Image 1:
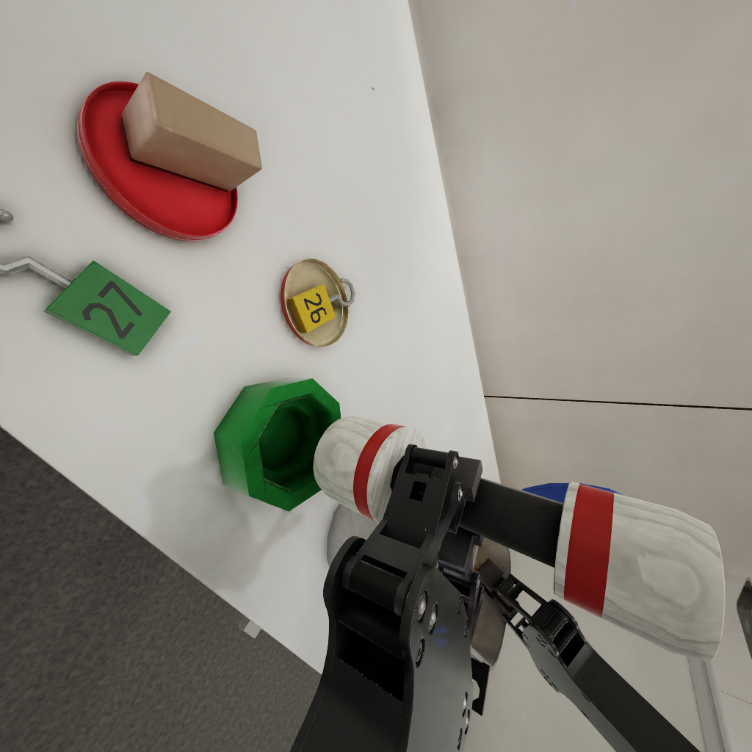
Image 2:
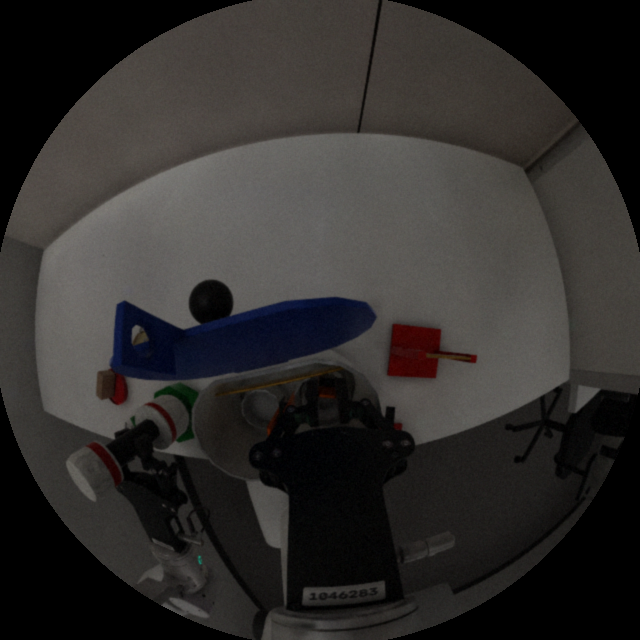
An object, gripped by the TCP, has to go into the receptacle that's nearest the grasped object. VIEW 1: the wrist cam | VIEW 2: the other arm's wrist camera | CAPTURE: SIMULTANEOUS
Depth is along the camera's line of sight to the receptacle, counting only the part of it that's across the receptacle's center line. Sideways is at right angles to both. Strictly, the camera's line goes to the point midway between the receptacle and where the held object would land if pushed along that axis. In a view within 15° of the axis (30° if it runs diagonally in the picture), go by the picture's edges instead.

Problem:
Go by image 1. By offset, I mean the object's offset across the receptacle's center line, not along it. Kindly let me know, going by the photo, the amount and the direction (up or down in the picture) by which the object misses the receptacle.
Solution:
Down, 2 mm

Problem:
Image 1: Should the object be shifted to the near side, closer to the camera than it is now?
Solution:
Yes

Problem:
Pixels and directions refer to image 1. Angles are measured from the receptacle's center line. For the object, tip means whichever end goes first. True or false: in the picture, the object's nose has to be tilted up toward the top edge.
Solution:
False

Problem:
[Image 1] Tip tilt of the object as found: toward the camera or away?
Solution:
As found, the tip is tilted 2° away from the camera.
